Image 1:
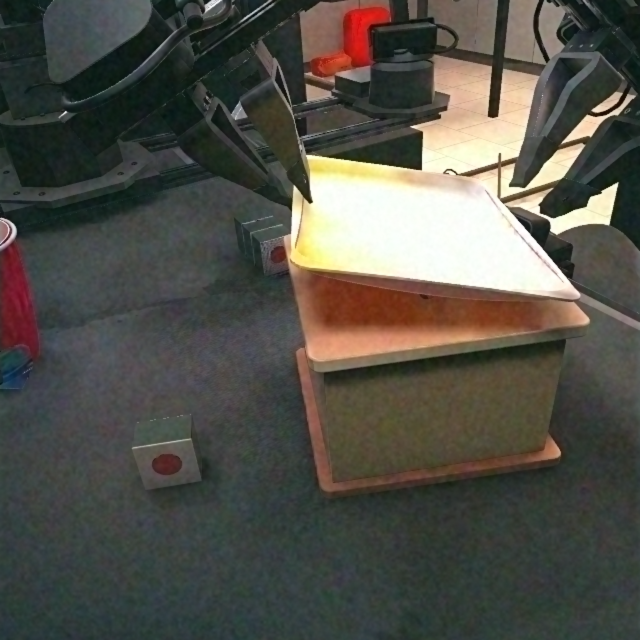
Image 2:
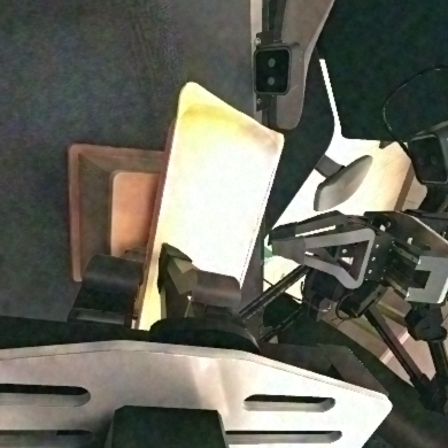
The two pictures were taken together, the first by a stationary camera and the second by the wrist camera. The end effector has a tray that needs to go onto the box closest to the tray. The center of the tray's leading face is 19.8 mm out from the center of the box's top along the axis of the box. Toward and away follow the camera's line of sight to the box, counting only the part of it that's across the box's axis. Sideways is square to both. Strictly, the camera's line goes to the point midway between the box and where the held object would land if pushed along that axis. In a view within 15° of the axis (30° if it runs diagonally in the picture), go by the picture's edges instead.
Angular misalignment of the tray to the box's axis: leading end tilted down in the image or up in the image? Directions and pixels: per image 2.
down

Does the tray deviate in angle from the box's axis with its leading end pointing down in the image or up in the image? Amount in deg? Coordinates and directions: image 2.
down, 10°

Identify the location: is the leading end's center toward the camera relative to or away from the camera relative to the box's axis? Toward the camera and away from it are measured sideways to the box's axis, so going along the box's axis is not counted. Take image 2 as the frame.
toward

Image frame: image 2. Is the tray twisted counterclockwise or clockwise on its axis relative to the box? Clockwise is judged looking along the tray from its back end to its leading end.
clockwise

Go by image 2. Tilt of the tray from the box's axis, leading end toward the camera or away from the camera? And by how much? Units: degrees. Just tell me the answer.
toward, 8°

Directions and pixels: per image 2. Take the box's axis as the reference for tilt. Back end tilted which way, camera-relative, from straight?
Away from the camera.
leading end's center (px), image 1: [404, 228]
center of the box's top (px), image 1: [415, 272]
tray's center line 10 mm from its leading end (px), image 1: [408, 212]
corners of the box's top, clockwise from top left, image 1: [281, 234], [488, 209], [595, 323], [309, 362]
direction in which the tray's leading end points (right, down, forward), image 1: [-0.14, 0.87, 0.48]
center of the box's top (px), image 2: [188, 256]
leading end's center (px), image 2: [204, 245]
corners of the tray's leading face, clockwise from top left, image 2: [170, 94], [269, 143], [220, 318], [125, 369]
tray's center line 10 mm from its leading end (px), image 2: [213, 249]
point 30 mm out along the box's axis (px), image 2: [208, 272]
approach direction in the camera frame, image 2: [-0.60, -0.45, 0.66]
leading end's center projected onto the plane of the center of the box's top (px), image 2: [190, 236]
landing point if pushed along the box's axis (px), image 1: [404, 256]

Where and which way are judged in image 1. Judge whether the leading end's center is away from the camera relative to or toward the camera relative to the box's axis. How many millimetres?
away, 19.3 mm

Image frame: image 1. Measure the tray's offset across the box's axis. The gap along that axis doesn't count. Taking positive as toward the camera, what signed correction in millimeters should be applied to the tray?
+19.3 mm
